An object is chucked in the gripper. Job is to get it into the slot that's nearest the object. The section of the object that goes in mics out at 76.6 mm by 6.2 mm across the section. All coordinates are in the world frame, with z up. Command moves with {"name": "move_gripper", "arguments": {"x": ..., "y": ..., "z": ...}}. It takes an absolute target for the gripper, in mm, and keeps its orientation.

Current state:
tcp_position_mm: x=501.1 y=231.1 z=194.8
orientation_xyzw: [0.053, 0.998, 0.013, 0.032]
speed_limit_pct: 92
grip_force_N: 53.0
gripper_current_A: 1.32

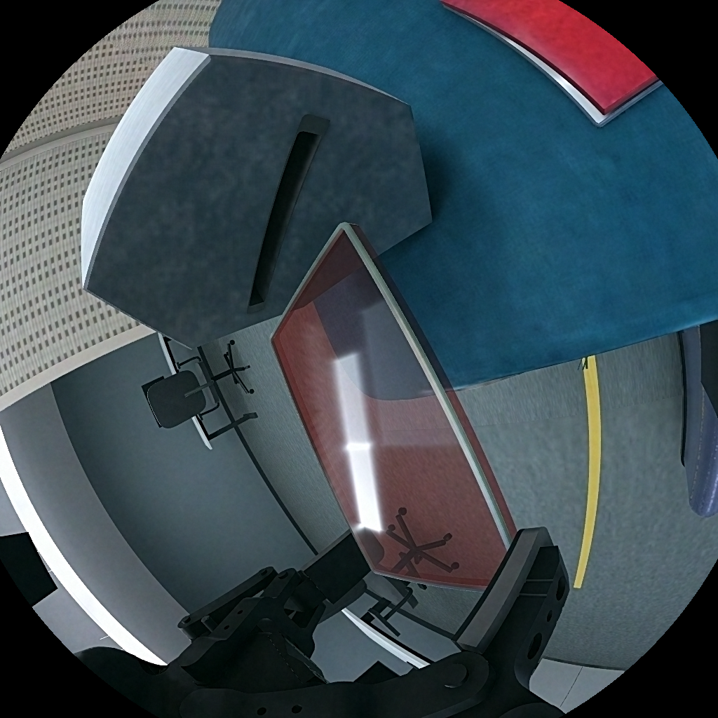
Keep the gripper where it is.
{"name": "move_gripper", "arguments": {"x": 501.1, "y": 231.1, "z": 194.8}}
